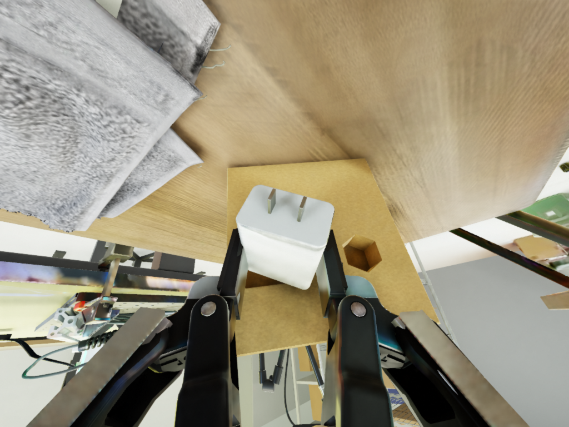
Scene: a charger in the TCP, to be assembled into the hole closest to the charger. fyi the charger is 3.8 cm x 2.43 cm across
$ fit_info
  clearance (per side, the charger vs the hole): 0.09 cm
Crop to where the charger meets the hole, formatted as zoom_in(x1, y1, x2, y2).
zoom_in(210, 170, 380, 340)
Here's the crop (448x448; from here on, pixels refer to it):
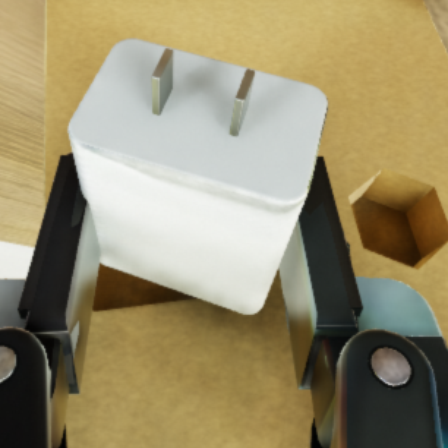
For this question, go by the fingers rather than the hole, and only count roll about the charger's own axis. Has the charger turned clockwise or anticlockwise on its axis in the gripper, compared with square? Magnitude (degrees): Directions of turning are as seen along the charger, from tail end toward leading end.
Clockwise, 18 degrees
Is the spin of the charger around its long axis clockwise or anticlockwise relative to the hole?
Clockwise
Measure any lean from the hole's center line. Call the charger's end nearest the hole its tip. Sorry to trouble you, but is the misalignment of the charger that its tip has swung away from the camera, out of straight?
No
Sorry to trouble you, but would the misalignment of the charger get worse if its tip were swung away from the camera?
No
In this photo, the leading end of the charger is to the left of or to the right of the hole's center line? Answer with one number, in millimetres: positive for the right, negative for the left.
5.9
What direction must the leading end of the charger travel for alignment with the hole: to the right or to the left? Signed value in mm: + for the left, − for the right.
5.9
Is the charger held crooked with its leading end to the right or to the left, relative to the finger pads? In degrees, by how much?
Right, 1 degree
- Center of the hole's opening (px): (164, 244)
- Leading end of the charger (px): (190, 240)
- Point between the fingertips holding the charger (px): (192, 182)
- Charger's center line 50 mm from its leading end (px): (199, 102)
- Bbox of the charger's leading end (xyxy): [96, 176, 275, 315]
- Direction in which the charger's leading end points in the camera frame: [-0.03, 0.61, 0.79]
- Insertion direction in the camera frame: [-0.04, 0.51, 0.86]
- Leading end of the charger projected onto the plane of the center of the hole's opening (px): (190, 246)
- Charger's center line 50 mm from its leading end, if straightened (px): (200, 135)
